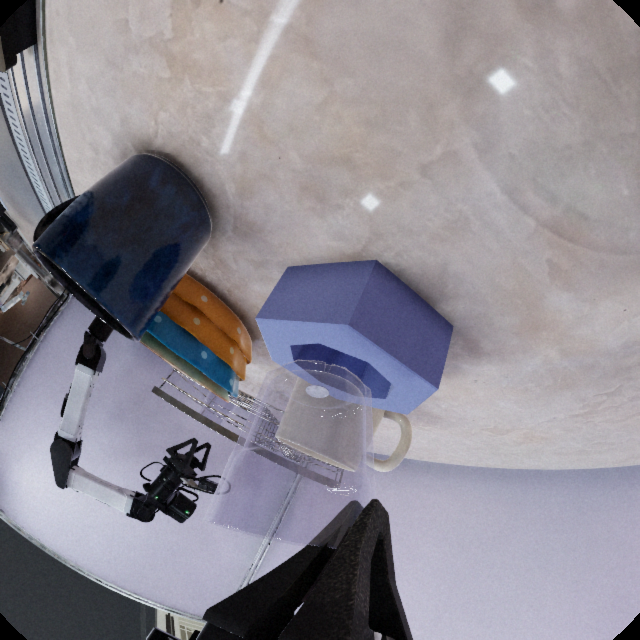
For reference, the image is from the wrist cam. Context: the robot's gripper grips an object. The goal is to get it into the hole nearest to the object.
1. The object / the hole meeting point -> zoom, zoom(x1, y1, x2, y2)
zoom(200, 290, 510, 600)
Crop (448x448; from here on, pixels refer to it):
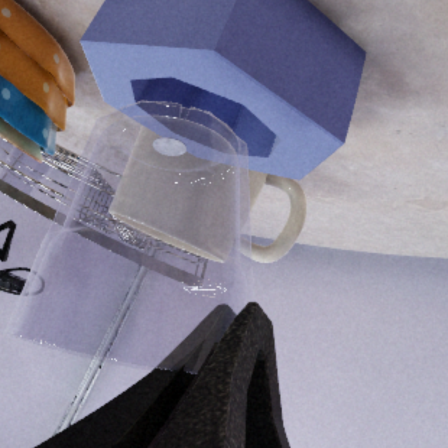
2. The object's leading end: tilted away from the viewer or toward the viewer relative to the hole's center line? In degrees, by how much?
Away, 17 degrees
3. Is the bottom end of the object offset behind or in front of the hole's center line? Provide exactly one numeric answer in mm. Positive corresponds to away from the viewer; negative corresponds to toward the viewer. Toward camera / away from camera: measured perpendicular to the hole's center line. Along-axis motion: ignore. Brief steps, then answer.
Leading end at (170,141), hole at (202,121)
Gap along the axis ≈ 13.8 mm
Pushed straight in, it lands at (183,114)
Its miss has a component of 1.2 px away from the viewer
Scale that way ≈ 0.75 px/mm
Offset = 1.2 / 0.75 = 1.6 mm
So: 1.6
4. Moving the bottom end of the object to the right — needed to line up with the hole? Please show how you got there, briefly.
Leading end at (170,141), hole at (202,121)
Gap along the axis ≈ 13.8 mm
Pushed straight in, it lands at (183,114)
Its miss has a component of 20.7 px to the left
Scale that way ≈ 2.32 px/mm
Offset = 20.7 / 2.32 = 8.9 mm
So: Yes
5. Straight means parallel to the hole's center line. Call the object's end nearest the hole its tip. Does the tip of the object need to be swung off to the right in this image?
Yes.
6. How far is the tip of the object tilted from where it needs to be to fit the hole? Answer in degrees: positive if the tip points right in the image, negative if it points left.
-13°
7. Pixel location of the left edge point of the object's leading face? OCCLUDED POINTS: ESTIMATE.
(102,124)
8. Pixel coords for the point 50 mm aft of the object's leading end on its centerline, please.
(149,254)
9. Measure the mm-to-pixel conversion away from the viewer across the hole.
0.8
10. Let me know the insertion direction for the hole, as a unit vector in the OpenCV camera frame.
[0.40, -0.80, 0.45]
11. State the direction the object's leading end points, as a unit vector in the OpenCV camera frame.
[0.15, -0.71, 0.69]
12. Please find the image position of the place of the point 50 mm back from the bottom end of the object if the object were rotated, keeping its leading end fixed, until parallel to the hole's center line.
(119,249)
